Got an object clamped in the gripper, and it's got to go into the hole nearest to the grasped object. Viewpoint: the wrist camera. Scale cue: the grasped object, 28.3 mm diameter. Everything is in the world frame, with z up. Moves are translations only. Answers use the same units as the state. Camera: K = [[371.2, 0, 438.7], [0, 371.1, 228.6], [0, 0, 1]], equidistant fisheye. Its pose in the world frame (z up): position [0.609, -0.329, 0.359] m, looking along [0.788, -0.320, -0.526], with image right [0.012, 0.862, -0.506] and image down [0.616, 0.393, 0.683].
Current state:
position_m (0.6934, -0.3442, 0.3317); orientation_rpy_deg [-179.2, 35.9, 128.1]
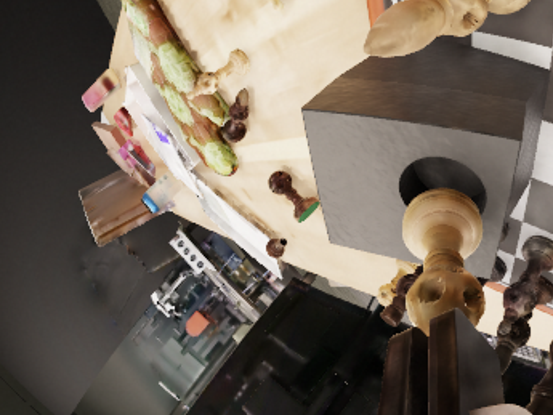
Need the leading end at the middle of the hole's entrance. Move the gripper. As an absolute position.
(0.6895, -0.3493, 0.3231)

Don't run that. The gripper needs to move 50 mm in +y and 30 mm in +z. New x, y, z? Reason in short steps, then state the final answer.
Now at (0.6934, -0.3442, 0.3317)
Move by (0.0000, 0.0500, 0.0300)
x: 0.6934 + 0.0000 = 0.6934
y: -0.3442 + 0.0500 = -0.2942
z: 0.3317 + 0.0300 = 0.3617
=> (0.6934, -0.2942, 0.3617)

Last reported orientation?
[-179.2, 35.9, 128.1]
